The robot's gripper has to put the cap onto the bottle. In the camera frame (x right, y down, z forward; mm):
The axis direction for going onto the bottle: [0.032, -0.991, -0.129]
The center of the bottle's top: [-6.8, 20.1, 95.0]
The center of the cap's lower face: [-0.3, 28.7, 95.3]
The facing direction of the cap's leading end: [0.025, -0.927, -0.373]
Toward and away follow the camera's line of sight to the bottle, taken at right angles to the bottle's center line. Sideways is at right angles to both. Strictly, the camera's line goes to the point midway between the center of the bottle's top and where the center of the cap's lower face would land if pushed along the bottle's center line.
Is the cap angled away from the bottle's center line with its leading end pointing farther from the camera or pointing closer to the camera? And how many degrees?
Closer, 15°
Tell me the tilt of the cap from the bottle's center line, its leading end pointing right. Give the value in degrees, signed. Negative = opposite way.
-1
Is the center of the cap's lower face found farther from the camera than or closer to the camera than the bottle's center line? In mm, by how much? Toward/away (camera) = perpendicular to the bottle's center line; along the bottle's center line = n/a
Closer, 1 mm
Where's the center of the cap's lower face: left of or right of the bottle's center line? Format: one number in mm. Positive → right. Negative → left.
+7
